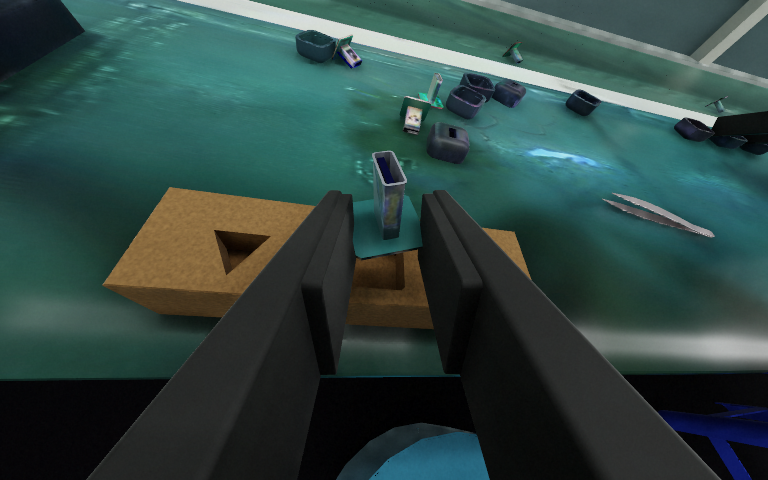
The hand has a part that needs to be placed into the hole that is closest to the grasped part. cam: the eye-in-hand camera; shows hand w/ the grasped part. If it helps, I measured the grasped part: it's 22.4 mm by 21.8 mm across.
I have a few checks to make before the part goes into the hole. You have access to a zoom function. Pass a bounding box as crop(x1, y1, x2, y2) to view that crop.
crop(300, 120, 500, 320)
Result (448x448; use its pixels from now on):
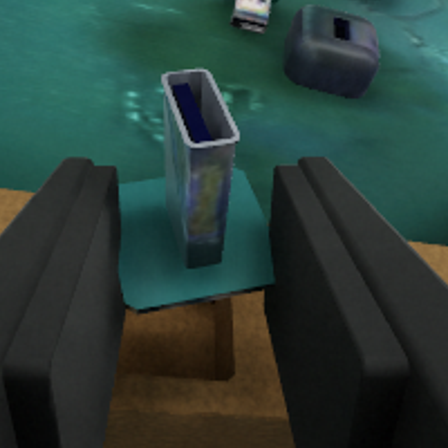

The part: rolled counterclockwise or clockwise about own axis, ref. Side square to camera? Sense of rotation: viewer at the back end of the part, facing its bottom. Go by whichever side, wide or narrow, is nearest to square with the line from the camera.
counterclockwise

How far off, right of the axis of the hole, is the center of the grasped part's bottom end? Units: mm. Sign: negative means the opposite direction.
-0.5

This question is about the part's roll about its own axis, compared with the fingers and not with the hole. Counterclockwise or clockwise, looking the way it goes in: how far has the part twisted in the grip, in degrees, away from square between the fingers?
counterclockwise, 14 degrees

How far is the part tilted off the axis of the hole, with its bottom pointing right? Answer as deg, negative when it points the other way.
11

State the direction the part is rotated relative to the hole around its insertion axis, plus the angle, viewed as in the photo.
counterclockwise, 14°

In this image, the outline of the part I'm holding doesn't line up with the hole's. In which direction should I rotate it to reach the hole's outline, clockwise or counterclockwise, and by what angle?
Clockwise, 14°.

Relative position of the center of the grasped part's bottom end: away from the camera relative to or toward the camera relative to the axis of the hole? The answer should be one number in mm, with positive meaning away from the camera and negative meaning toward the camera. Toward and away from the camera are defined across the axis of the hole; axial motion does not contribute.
-0.4

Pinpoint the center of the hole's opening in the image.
(168, 313)

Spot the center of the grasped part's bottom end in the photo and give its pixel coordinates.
(189, 242)

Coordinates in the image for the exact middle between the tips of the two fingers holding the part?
(195, 240)

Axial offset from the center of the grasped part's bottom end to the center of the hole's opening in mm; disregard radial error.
21.8 mm

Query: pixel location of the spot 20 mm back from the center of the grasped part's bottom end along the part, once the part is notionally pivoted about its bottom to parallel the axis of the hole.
(224, 138)

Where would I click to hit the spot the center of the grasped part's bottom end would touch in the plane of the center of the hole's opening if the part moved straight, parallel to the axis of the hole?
(165, 314)
